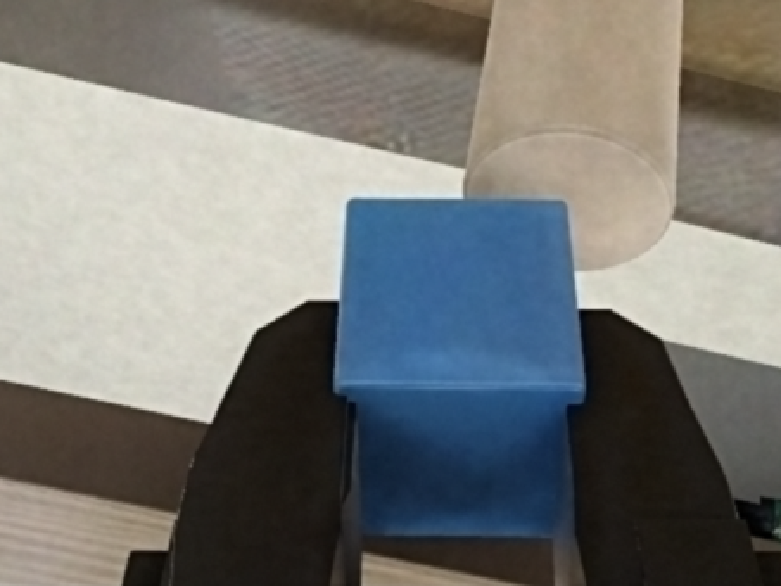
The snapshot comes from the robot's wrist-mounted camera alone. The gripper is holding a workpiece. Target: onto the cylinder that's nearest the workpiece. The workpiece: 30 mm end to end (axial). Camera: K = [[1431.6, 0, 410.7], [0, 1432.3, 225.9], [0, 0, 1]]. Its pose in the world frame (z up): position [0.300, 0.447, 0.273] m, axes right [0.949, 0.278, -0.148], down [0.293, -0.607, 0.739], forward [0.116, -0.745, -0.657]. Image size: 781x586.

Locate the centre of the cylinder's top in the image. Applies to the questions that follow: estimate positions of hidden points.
(566, 206)

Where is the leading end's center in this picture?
(454, 277)

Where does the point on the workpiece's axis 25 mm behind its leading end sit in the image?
(456, 432)

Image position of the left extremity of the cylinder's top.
(461, 192)

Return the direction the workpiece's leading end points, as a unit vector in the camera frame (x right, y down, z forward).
[0.01, -0.69, 0.72]

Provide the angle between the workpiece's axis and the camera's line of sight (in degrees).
45.8 deg

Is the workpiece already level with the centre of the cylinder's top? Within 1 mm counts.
No

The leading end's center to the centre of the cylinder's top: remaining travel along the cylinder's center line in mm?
20 mm

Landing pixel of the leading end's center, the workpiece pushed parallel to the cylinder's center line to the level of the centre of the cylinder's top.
(473, 166)

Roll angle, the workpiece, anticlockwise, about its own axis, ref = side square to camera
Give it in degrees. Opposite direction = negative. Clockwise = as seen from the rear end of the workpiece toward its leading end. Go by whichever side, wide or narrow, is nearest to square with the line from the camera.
-1.8

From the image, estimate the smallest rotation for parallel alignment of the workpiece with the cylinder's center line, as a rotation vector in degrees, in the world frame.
[7, -6, 0]

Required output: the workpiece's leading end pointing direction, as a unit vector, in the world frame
[-0.11, -0.11, -0.99]

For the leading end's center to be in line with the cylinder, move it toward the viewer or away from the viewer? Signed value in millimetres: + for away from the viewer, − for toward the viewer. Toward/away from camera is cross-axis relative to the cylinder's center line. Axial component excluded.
6

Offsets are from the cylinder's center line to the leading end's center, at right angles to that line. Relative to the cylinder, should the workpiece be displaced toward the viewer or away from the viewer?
Away from the viewer

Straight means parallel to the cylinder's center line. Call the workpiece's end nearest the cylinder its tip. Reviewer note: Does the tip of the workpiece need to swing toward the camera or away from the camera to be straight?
The tip needs to swing 4.9° toward the camera.

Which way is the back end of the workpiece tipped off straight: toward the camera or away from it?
The back end is tipped toward the camera.
